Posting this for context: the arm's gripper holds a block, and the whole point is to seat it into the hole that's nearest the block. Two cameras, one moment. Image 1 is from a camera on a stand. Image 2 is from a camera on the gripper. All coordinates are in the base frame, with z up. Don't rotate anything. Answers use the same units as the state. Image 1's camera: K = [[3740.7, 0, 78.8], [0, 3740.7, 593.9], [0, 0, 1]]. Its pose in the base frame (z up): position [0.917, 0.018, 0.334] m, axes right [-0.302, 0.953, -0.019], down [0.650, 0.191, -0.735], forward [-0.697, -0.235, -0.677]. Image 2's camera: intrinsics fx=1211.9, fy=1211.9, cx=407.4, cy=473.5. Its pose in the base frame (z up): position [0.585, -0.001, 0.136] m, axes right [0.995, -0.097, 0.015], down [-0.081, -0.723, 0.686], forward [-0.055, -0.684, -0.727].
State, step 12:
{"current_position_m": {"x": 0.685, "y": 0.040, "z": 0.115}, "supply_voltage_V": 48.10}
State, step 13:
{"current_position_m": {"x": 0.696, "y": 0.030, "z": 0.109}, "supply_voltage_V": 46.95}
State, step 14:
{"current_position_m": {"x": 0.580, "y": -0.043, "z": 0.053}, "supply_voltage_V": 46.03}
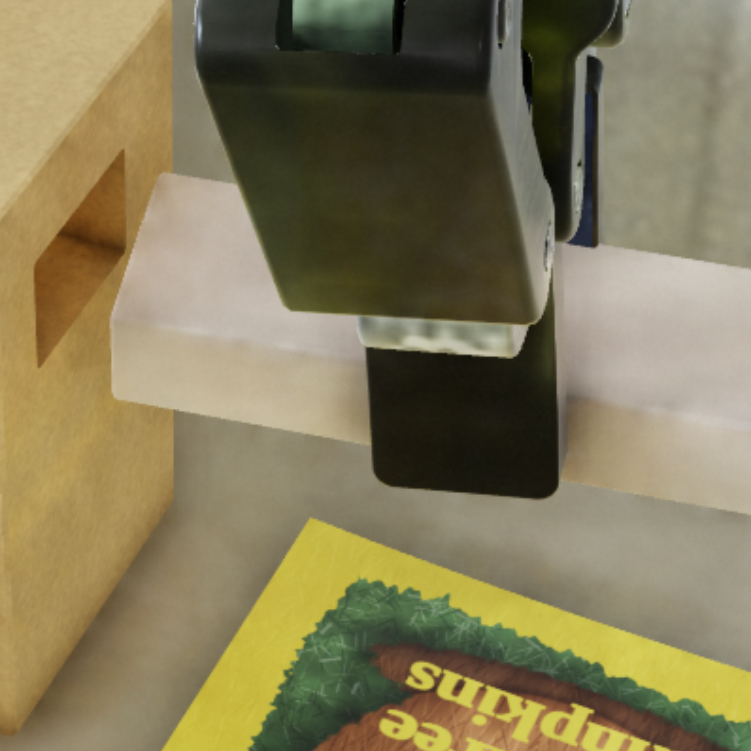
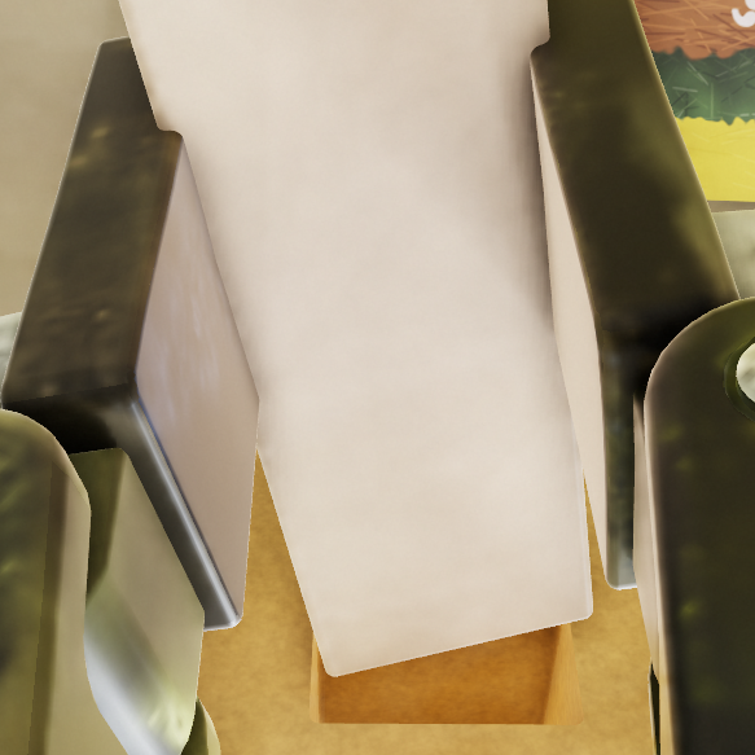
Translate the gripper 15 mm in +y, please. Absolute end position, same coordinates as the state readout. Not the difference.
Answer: {"x": 0.580, "y": -0.028, "z": 0.053}
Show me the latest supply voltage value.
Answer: 46.03 V
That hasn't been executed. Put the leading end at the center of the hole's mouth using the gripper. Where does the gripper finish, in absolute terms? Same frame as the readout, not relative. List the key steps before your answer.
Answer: Now at {"x": 0.580, "y": -0.043, "z": 0.053}
Move by {"x": -0.001, "y": -0.007, "z": 0.002}
x: 0.580 - 0.001 = 0.579
y: -0.043 - 0.007 = -0.050
z: 0.053 + 0.002 = 0.055
Final answer: {"x": 0.579, "y": -0.050, "z": 0.055}
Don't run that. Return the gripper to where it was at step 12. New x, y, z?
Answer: {"x": 0.685, "y": 0.040, "z": 0.115}
